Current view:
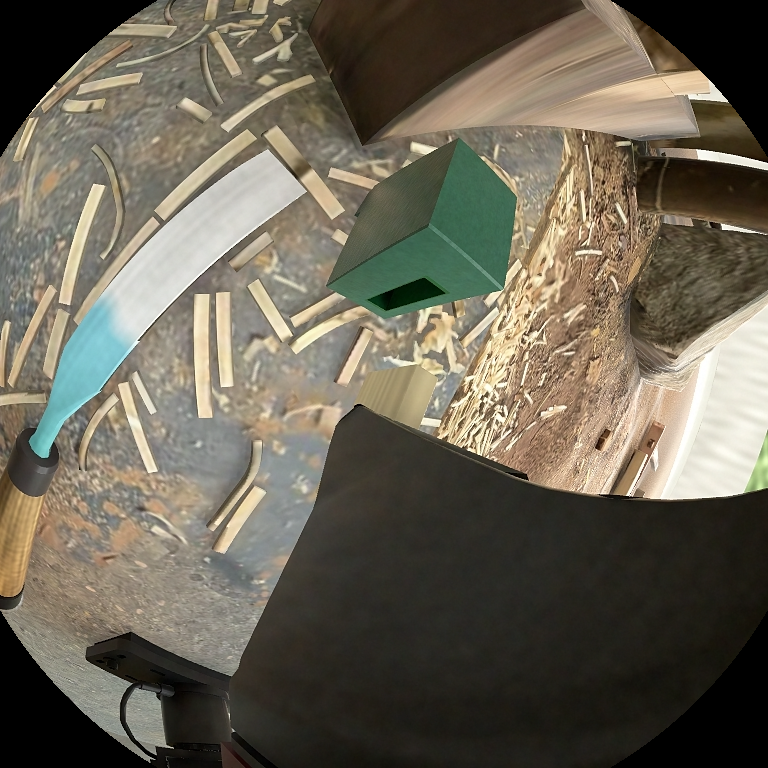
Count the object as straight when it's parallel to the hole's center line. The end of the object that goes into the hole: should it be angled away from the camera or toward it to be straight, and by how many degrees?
Toward the camera, 4°

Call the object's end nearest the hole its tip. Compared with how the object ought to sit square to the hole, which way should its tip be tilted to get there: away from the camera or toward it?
Toward it

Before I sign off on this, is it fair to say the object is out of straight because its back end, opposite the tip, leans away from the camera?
No

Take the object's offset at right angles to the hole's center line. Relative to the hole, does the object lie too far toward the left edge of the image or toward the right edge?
It lies too far toward the right edge.

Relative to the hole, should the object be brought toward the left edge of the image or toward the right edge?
It should be brought toward the left edge.

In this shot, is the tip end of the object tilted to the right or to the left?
It's tilted to the right.

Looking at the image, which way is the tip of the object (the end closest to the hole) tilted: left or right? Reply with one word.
right

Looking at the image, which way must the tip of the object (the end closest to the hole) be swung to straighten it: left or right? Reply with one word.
left

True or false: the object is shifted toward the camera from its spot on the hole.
False
